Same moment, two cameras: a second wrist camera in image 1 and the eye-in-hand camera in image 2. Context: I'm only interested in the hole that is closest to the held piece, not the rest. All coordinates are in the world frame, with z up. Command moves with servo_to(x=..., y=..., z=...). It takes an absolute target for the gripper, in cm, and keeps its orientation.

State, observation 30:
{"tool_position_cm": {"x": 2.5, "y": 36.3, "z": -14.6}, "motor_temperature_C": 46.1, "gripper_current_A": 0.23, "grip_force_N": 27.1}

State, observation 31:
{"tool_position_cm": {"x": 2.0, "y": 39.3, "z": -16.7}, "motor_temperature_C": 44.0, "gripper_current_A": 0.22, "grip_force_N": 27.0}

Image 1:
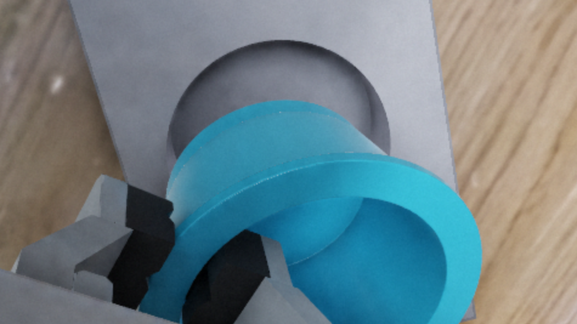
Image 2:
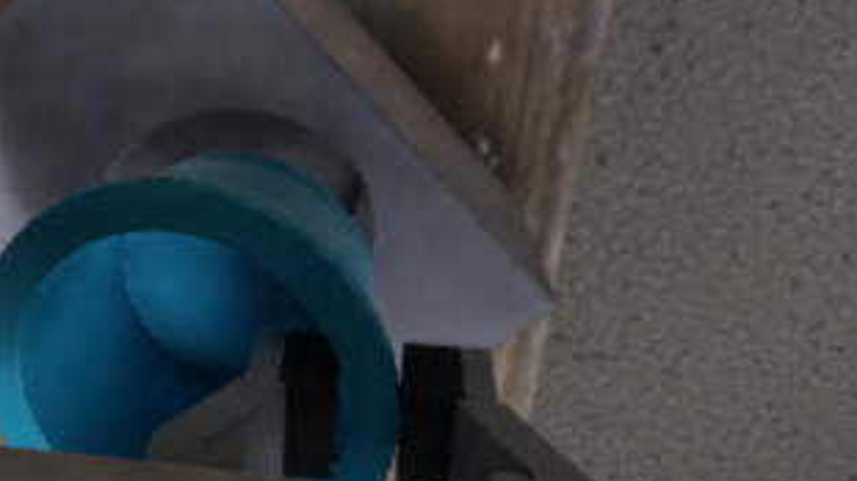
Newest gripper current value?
0.22 A
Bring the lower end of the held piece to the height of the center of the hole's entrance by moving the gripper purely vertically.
servo_to(x=2.0, y=39.3, z=-18.9)
